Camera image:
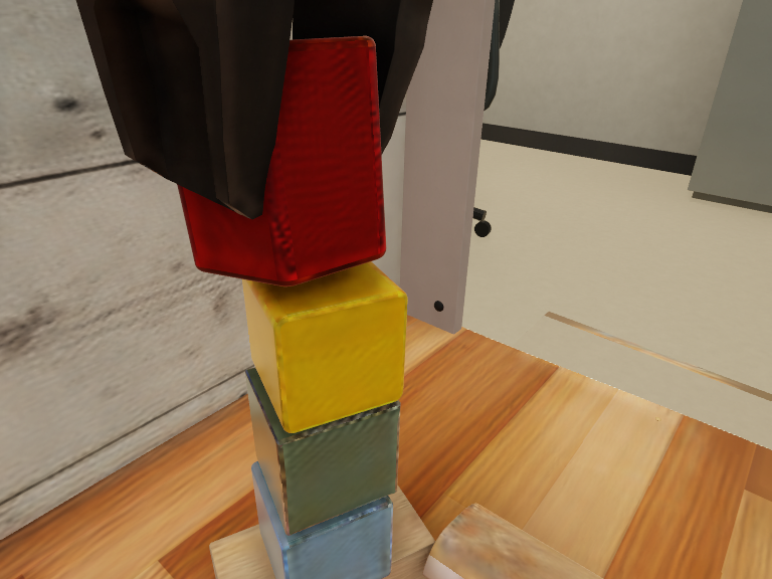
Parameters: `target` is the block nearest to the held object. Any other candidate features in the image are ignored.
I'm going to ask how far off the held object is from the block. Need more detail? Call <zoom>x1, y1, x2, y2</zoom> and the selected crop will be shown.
<zoom>160, 60, 470, 370</zoom>
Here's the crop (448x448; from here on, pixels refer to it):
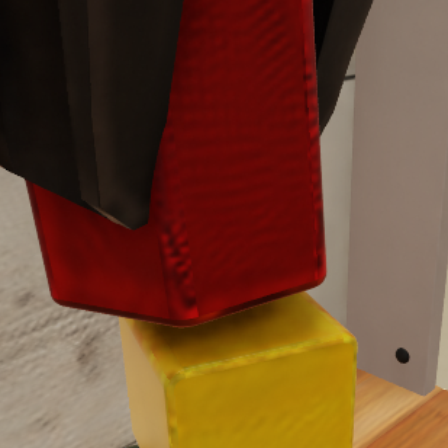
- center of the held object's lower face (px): [197, 271]
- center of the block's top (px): [231, 309]
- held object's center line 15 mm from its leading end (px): [184, 173]
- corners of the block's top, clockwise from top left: [116, 287], [278, 260], [359, 332], [168, 374]
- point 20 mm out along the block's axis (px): [226, 179]
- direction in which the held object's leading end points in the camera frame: [0.05, 0.90, 0.43]
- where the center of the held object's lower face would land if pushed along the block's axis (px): [199, 301]
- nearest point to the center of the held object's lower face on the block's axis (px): [230, 279]
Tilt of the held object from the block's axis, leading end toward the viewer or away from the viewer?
toward
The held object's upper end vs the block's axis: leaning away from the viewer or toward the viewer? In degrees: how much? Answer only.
3 deg away
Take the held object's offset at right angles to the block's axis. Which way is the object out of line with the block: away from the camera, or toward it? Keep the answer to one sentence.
It is out of line away from the camera.
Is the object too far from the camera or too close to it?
Too far from the camera, by 3.4 mm.
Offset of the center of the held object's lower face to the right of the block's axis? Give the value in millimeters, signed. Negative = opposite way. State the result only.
-4.8
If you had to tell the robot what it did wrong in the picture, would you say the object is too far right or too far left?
I'd say it's too far left.
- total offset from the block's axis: 5.9 mm
